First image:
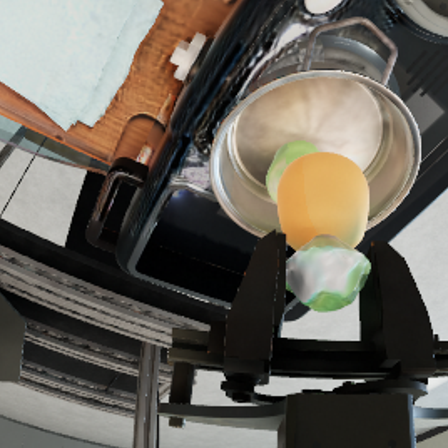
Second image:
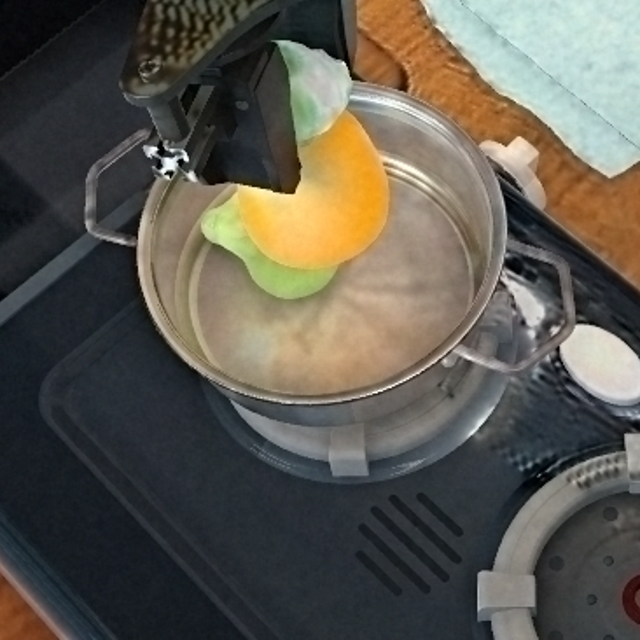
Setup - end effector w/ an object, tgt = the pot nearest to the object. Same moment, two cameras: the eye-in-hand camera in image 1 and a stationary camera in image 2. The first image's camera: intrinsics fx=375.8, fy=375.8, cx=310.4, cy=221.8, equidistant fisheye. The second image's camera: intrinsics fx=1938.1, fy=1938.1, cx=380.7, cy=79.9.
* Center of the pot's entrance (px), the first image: (319, 172)
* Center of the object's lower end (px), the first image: (322, 182)
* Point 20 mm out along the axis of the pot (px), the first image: (326, 200)
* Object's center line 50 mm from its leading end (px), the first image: (325, 279)
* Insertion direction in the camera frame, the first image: [-0.13, -0.69, 0.71]
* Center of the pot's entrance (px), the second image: (319, 233)
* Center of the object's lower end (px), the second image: (319, 216)
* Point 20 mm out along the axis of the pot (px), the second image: (310, 194)
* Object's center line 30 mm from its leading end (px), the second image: (299, 141)
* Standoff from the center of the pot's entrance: 9.4 mm
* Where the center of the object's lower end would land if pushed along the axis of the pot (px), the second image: (323, 234)
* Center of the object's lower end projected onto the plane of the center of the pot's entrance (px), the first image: (319, 170)
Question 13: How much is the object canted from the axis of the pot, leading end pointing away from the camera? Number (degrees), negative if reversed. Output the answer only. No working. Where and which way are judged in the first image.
-2.9
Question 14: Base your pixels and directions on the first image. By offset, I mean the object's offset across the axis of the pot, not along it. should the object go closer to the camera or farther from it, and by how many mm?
farther from the camera, 1.0 mm
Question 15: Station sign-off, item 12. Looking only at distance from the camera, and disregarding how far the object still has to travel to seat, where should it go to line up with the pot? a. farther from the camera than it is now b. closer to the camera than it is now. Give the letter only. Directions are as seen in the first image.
a
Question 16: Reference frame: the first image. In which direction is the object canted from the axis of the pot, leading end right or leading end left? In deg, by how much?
Right, 8.4°
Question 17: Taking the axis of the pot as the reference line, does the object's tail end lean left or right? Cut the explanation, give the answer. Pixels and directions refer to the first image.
Left
